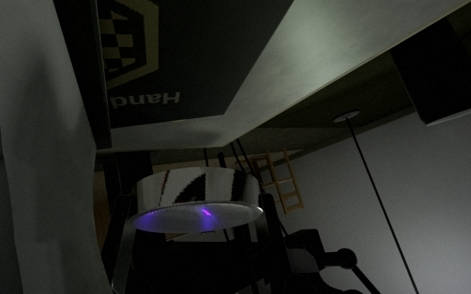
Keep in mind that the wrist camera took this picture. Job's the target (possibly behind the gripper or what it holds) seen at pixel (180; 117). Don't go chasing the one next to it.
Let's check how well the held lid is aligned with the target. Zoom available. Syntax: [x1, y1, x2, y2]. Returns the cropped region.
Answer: [90, 70, 280, 260]
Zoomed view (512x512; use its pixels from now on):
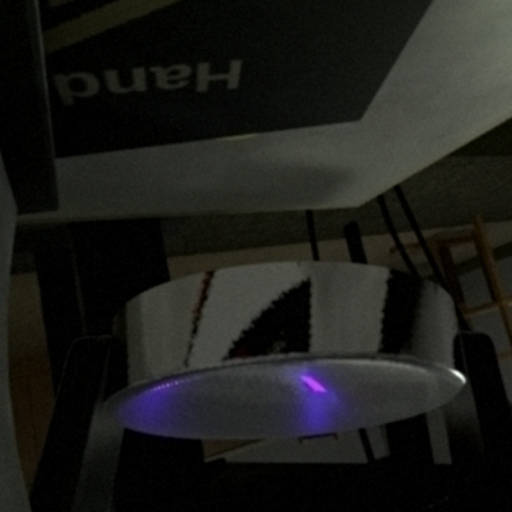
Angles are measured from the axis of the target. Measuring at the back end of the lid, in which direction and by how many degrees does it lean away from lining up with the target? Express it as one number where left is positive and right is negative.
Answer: +11°
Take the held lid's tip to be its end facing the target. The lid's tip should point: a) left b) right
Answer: a
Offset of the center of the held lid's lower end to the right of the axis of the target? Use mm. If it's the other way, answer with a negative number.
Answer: 0
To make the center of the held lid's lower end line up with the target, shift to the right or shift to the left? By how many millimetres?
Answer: 0 mm
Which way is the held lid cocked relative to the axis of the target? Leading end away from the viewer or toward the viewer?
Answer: Away
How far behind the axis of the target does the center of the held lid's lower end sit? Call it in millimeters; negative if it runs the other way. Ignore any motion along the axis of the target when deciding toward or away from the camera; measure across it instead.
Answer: 0
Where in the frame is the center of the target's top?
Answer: x=244, y=128
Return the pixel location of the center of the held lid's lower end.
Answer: x=291, y=328
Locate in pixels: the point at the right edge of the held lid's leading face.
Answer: x=452, y=316
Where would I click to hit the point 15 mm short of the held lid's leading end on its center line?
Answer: x=293, y=408
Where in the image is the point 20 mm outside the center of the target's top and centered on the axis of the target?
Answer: x=264, y=218
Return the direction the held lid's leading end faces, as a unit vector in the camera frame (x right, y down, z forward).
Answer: [-0.10, -0.87, 0.47]
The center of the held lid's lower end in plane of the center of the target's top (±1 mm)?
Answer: No
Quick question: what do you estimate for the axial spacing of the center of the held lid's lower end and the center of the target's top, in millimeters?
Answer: 43 mm
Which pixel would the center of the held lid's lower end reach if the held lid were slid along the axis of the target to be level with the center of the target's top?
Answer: x=245, y=127
